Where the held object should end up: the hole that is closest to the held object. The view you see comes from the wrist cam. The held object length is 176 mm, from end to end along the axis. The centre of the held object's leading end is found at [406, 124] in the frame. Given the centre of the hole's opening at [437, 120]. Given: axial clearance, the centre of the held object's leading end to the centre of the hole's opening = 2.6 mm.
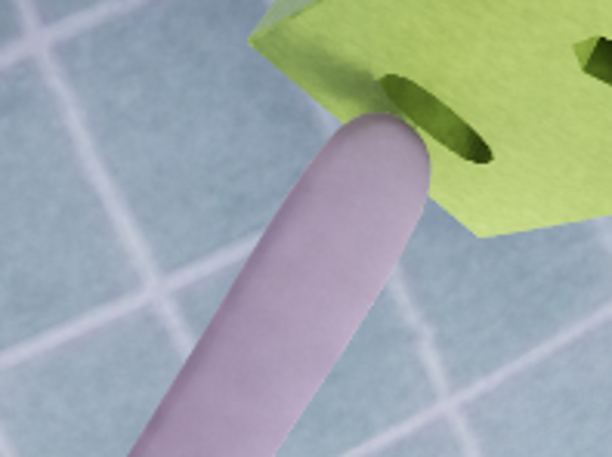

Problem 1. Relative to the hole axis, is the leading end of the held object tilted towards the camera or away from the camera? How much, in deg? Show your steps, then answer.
Leading end at [406, 124]
30 mm back along its center line: [283, 317]
If it were straight, that would be at [287, 319]
The difference has a component of 0.5 px away from the camera
At about 2.23 px/mm, that's 0.5 / 2.23 = 0.2 mm
Its back end leans asin(0.2 / 30) = 0° that way
Final answer: 0 degrees

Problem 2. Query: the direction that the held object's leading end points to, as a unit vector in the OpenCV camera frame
[0.52, -0.69, 0.50]

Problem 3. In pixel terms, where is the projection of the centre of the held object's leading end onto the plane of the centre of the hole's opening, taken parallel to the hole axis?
[415, 108]

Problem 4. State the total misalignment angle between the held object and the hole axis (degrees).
1
